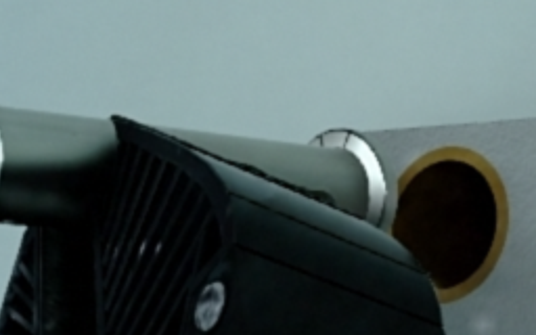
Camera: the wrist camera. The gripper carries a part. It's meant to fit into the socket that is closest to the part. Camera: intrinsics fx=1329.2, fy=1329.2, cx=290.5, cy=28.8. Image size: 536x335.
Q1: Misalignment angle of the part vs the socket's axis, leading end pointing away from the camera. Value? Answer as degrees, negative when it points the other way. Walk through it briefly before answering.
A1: If it were straight, the part would be seen about 43° from end-on
It's seen about 42° from end-on
Its back end leans 43 - 42 = 1° nearer to the camera, so its leading end points further from the camera
So: 1
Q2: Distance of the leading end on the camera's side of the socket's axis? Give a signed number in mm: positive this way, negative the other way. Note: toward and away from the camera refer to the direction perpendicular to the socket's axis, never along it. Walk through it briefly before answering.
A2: Leading end at [348, 196], socket at [442, 223]
Gap along the axis ≈ 23.0 mm
Pushed straight in, it lands at [444, 225]
Its miss has a component of 2.0 px nearer to the camera
Scale that way ≈ 5.01 px/mm
Offset = 2.0 / 5.01 = 0.4 mm
So: 0.4
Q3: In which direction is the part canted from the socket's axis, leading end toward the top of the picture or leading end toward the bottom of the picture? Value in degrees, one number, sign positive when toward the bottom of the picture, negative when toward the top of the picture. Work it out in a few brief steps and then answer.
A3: Leading end at [348, 196]
50 mm back along its center line: [67, 171]
If it were straight, that would be at [75, 112]
The difference has a component of 58.5 px toward the bottom of the picture
At about 8.44 px/mm, that's 58.5 / 8.44 = 6.9 mm
Its back end leans asin(6.9 / 50) = 8° that way, so its leading end points toward the top of the picture
So: -8
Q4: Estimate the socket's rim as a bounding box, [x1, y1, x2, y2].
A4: [392, 159, 496, 289]
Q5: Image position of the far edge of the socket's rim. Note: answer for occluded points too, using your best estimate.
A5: [395, 209]
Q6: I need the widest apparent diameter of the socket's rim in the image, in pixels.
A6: 131
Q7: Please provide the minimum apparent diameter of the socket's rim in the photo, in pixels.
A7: 102
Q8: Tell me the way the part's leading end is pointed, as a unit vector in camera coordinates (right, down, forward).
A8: [0.70, 0.15, 0.70]
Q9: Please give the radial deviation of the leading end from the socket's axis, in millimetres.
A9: 0.5
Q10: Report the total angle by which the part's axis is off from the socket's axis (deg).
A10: 8
